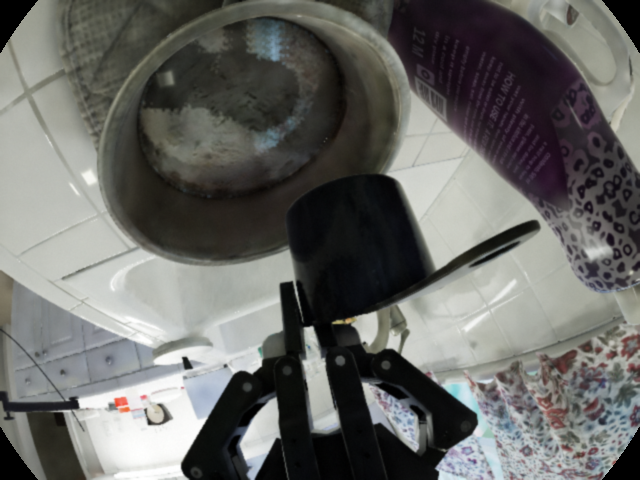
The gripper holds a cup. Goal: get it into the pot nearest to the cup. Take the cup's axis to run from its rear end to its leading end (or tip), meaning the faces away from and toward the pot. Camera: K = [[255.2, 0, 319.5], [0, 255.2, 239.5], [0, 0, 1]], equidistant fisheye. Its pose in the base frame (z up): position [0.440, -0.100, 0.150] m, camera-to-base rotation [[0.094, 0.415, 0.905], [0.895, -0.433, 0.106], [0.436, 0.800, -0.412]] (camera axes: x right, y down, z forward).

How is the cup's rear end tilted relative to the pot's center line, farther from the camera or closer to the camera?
Farther
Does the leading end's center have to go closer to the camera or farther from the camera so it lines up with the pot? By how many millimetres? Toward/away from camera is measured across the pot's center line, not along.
Closer, 35.3 mm
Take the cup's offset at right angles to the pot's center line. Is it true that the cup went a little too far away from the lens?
Yes
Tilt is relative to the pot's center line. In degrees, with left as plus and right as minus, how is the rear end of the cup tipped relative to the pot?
+14°
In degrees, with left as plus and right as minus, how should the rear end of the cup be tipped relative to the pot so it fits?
-14°
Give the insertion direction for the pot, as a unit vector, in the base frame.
[0.00, 0.00, -1.00]
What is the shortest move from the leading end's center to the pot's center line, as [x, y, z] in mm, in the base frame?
[-30.2, -29.0, 0.0]
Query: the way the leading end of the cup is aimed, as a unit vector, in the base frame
[-0.15, 0.22, -0.97]
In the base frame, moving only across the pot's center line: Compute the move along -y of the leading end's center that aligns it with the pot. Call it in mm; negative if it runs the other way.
+29.0
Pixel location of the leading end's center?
[343, 204]
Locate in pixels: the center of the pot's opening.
[275, 173]
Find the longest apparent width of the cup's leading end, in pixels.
118 px
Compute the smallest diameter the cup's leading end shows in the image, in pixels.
48 px
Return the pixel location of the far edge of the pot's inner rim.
[318, 229]
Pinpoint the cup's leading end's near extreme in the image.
[331, 177]
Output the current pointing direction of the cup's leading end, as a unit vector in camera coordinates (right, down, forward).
[-0.24, -0.93, 0.29]
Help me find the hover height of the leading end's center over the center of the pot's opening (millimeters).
15.0 mm
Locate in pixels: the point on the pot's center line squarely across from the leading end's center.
[286, 195]
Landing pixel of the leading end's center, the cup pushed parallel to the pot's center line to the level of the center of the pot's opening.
[331, 186]
